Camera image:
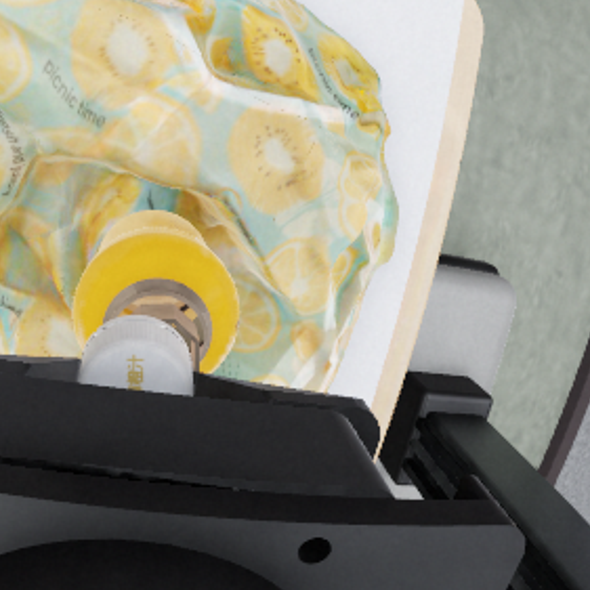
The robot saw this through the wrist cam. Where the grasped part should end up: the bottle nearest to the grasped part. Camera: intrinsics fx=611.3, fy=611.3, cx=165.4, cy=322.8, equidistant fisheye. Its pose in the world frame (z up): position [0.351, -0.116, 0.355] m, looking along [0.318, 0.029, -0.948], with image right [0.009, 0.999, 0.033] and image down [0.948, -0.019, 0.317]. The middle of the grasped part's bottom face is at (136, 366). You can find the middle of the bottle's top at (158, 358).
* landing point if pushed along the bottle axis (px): (136, 356)
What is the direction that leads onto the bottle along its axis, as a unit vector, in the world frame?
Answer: [0.00, 0.00, -1.00]
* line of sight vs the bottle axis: 22°
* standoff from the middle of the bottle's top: 7 mm
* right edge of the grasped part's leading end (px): (191, 365)
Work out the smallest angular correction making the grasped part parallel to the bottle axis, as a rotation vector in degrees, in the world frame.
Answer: [0, -1, 0]
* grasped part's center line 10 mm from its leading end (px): (135, 381)
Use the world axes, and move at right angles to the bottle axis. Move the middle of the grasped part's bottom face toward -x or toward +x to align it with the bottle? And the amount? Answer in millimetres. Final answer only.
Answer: +x, 1 mm
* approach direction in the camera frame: [-0.03, -0.32, 0.95]
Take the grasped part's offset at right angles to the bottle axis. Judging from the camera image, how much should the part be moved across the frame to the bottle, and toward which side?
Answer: 7 mm toward the right
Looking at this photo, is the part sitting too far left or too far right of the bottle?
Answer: It's sitting too far left.
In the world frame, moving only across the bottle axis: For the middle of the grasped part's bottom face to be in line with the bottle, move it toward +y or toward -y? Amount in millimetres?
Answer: +y, 7 mm
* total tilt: 1°
